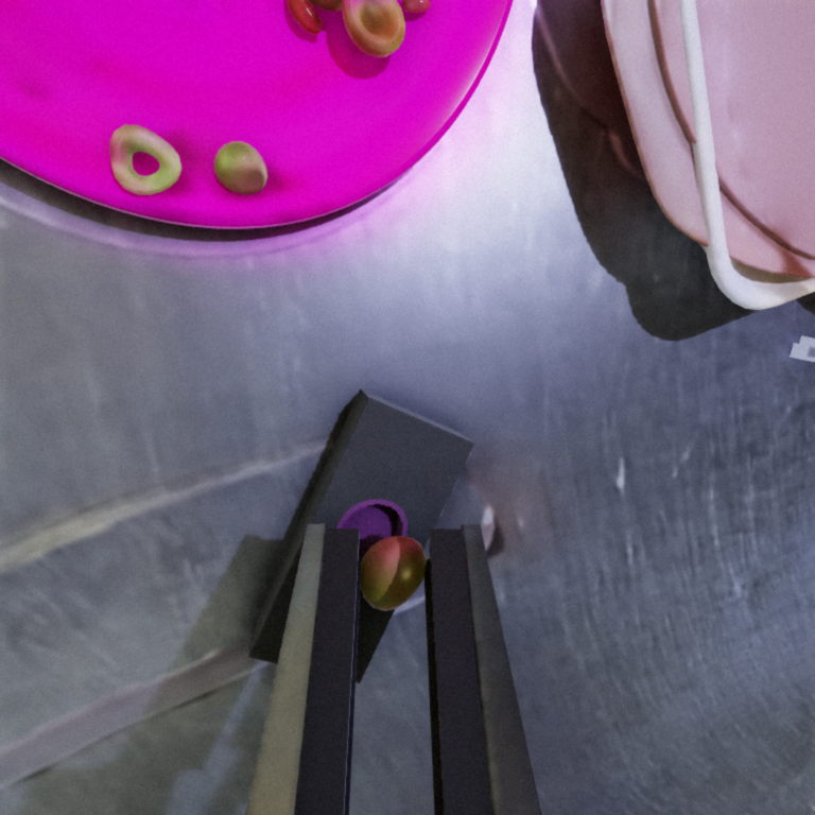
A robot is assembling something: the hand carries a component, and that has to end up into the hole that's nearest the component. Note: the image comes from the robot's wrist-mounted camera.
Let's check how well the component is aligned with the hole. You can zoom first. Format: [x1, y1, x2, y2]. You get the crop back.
[300, 470, 450, 620]
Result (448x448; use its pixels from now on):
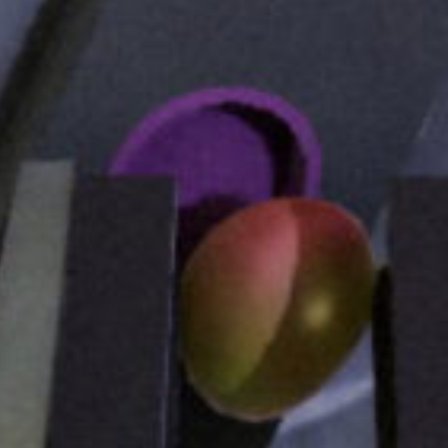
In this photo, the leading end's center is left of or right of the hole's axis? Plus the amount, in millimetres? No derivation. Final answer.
Right, 2 mm
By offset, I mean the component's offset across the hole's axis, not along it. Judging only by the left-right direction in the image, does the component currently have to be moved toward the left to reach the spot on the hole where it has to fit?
Yes
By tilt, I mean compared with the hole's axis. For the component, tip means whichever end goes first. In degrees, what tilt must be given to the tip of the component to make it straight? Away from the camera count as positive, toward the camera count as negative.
+2.8°
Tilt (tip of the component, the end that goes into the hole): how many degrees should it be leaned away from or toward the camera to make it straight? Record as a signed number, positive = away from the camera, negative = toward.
2.8°
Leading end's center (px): [270, 291]
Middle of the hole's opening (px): [212, 204]
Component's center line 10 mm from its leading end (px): [294, 359]
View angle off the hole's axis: 27.9°
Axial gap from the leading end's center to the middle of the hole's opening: 18 mm
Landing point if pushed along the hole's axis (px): [234, 200]
